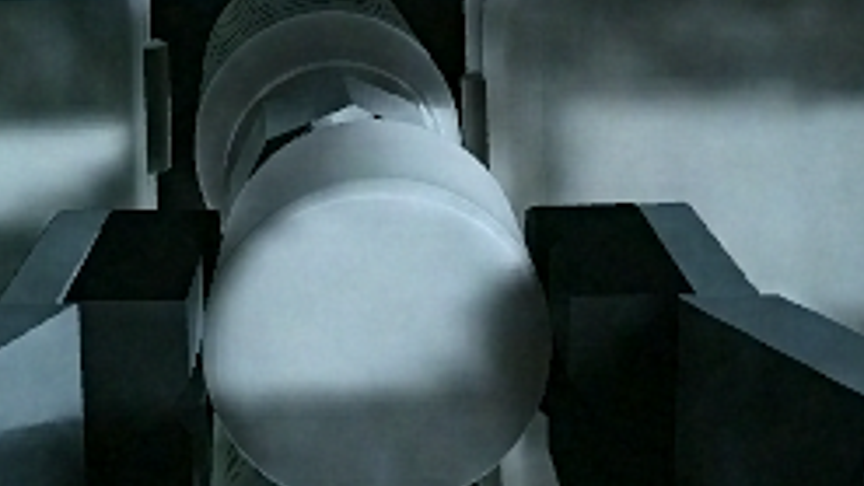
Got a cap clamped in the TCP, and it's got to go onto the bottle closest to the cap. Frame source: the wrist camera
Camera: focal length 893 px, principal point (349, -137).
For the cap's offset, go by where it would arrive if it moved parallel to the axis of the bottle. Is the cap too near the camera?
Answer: No

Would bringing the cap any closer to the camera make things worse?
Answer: No

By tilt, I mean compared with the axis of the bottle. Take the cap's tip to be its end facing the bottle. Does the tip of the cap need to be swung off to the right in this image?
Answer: No.

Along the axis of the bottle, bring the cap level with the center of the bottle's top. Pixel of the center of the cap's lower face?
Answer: (364, 238)

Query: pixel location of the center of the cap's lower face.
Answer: (371, 261)

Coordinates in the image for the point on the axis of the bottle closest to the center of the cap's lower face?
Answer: (353, 243)

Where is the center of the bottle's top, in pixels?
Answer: (348, 220)

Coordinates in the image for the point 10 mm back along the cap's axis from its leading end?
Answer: (375, 324)

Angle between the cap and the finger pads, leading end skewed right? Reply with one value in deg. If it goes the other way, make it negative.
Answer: -1.0

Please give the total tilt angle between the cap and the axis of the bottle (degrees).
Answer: 6.3 degrees

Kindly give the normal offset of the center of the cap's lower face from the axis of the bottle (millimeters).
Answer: 2.6 mm
